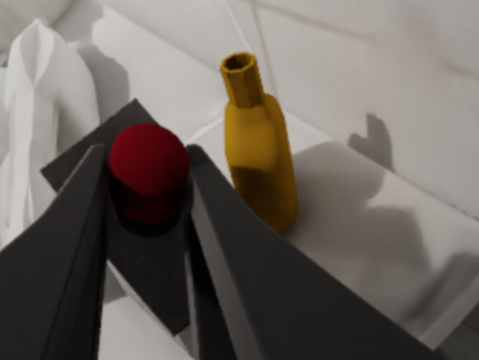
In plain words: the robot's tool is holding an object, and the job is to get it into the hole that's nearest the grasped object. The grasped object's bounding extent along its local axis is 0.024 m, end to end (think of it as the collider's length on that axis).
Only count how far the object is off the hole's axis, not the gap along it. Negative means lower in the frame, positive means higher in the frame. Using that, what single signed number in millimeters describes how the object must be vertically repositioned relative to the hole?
-1.3 mm
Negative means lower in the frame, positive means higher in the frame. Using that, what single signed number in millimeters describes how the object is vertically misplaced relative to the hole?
+1.3 mm
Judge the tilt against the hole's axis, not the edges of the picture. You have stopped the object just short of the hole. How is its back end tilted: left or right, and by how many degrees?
Right, 8°
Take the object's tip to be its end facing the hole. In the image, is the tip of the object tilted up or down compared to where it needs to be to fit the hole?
down
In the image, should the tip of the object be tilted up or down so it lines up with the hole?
up
